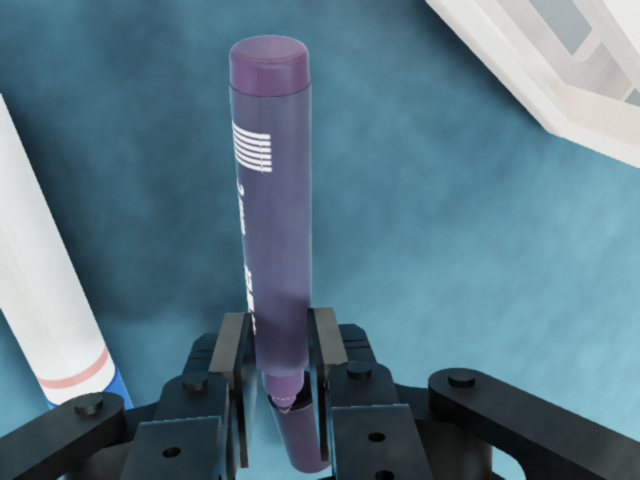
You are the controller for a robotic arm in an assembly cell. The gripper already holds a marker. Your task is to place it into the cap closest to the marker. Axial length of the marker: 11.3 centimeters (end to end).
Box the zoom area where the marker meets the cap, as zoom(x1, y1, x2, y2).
zoom(210, 310, 380, 480)
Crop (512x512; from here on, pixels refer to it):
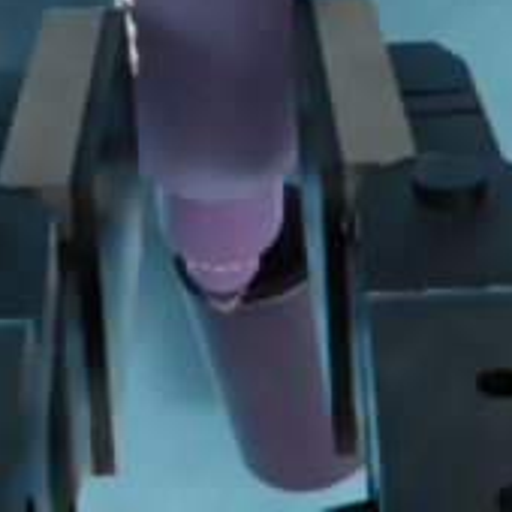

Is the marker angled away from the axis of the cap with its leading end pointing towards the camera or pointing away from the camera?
Away

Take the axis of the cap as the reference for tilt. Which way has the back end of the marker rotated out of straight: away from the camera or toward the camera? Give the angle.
Toward the camera, 6.9°

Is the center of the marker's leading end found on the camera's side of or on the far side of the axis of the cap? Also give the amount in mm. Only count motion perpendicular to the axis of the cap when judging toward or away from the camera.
8 mm to the camera's side

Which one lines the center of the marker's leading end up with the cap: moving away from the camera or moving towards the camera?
Away

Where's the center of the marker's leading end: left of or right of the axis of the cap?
Left

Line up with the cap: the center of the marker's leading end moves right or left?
Right

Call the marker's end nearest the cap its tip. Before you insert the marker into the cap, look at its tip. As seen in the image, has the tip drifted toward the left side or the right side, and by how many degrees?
The left side, 9.5 degrees

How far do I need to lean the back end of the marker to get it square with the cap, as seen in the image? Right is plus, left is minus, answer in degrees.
-9.5°
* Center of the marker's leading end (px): (224,305)
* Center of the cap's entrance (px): (253,239)
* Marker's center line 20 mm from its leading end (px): (219,173)
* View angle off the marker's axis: 37.5°
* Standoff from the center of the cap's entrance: 1 mm
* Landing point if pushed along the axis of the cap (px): (226,311)
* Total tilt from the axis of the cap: 11.8°
